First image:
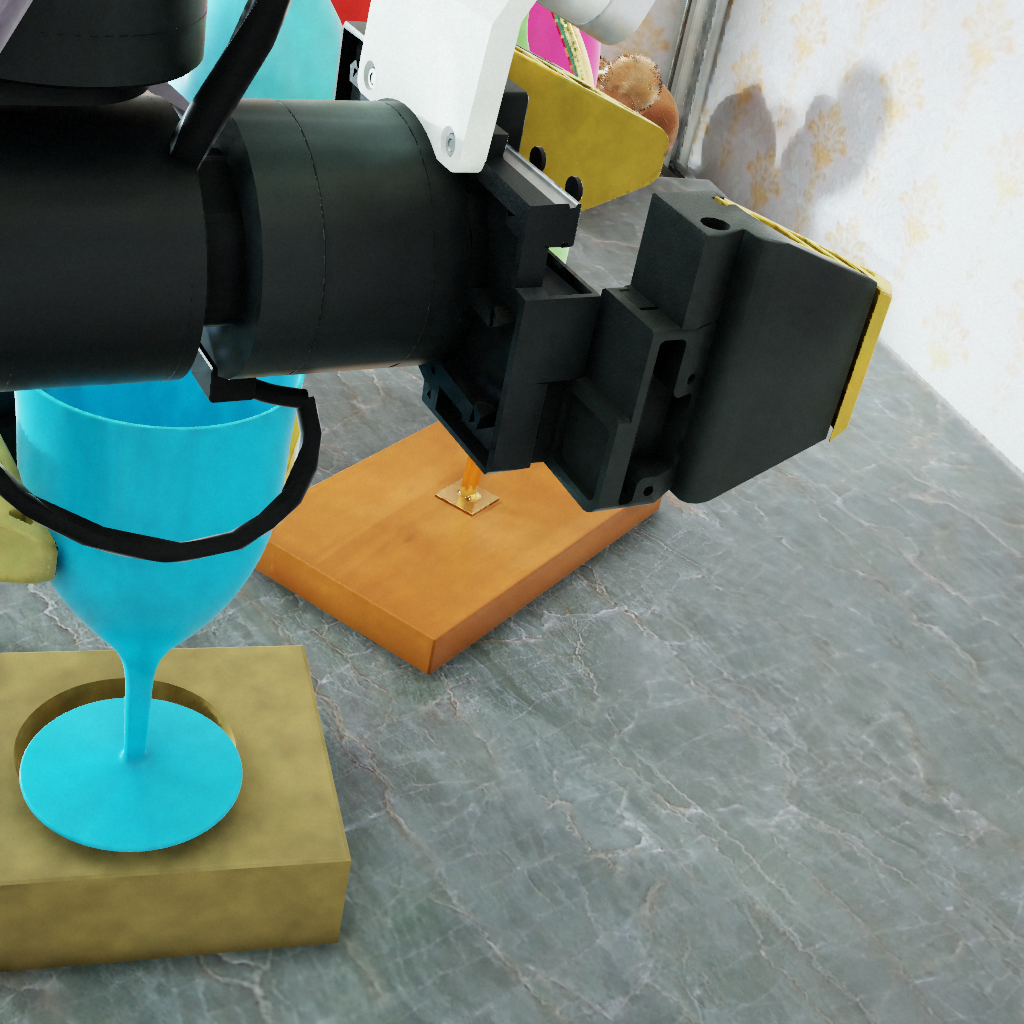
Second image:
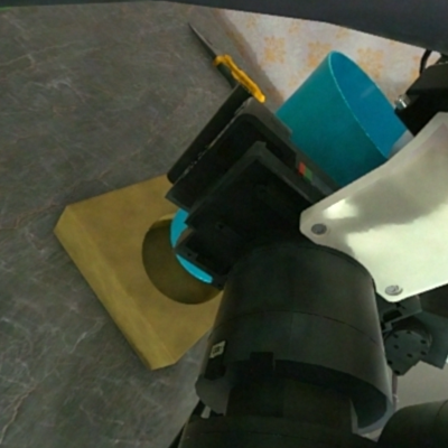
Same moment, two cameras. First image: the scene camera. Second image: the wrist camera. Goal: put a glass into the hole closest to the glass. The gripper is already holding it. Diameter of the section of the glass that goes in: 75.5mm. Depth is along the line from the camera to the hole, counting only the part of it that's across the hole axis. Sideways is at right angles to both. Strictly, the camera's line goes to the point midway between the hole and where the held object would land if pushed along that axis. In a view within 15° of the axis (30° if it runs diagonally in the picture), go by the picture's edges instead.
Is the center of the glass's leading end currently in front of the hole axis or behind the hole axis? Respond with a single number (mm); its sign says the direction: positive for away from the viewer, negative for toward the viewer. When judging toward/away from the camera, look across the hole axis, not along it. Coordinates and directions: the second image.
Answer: 21.2
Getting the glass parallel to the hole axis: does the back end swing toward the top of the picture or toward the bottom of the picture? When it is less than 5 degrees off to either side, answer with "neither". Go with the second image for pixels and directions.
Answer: neither
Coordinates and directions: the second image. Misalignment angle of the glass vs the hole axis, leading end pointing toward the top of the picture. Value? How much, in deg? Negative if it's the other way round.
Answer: -1
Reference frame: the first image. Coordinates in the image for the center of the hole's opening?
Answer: (127, 748)
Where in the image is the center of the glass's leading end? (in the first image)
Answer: (133, 772)
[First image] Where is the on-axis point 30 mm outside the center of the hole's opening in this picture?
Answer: (129, 685)
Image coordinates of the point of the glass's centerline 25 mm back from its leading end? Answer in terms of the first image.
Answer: (136, 718)
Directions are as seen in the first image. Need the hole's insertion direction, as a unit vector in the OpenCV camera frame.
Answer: [-0.17, 0.83, 0.54]
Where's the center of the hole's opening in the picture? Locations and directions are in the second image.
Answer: (190, 255)
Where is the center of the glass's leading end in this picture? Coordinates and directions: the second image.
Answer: (212, 240)
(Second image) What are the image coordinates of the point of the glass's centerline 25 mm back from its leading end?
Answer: (229, 228)
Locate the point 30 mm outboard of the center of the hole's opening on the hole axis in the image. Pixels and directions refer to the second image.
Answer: (209, 242)
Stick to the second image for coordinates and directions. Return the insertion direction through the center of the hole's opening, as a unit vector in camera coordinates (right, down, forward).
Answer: [-0.66, 0.44, 0.61]
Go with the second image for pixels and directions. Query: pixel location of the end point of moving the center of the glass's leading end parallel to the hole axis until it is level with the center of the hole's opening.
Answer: (207, 243)
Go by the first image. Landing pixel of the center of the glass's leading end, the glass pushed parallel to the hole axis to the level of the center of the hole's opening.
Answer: (132, 789)
